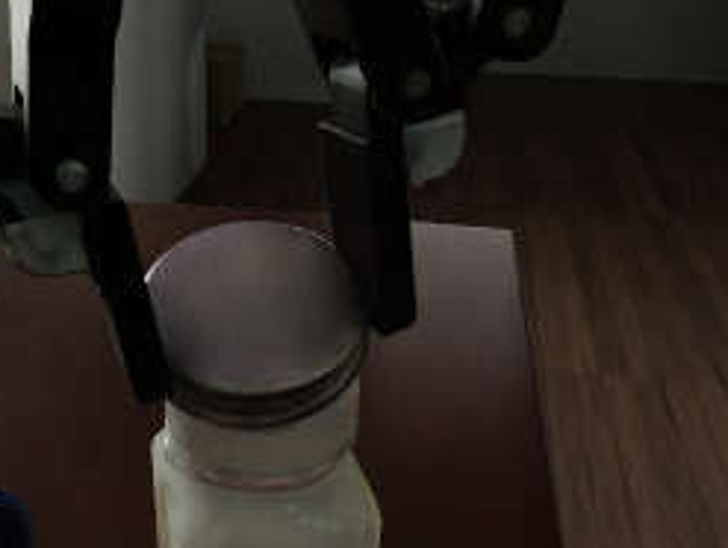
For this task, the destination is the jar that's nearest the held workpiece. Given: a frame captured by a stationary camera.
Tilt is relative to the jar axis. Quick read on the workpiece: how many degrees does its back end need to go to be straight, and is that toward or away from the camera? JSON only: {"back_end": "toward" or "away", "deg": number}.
{"back_end": "away", "deg": 21}
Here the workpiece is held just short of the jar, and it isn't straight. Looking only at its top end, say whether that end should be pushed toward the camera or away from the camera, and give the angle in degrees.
Away from the camera, 21°
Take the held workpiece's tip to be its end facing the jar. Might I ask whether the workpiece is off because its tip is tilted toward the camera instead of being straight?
No
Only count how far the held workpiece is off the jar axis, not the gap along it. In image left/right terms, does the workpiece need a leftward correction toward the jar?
No
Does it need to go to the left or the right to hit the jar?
right
